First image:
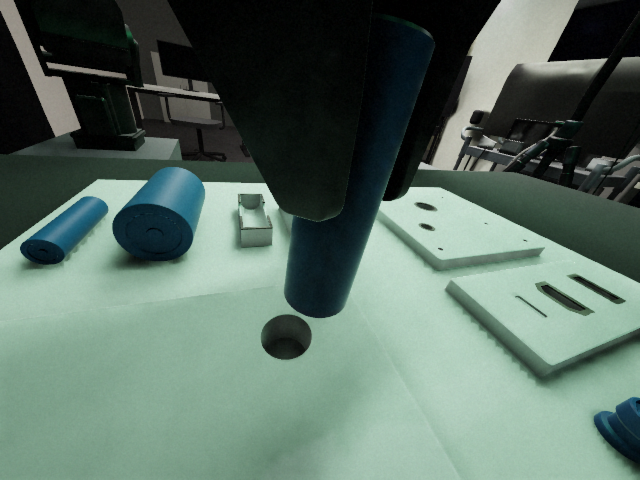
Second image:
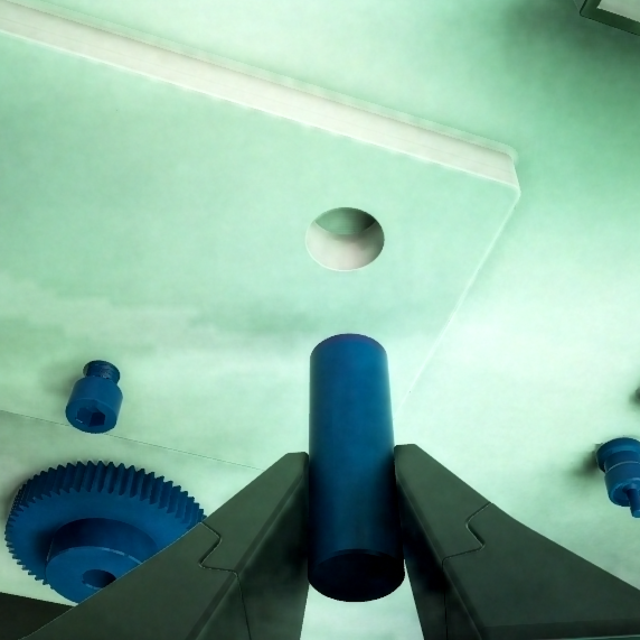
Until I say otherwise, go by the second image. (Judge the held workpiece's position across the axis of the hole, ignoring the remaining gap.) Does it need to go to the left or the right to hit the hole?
left
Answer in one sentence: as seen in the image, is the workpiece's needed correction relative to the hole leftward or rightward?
Its needed correction is leftward.
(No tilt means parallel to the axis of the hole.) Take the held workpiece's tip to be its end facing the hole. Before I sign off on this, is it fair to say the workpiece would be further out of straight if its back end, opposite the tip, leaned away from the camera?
Yes
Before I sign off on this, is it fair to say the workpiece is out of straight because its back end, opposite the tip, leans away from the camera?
Yes
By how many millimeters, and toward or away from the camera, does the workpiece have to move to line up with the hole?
9 mm toward the camera.
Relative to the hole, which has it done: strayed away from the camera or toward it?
away
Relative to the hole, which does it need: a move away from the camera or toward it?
toward
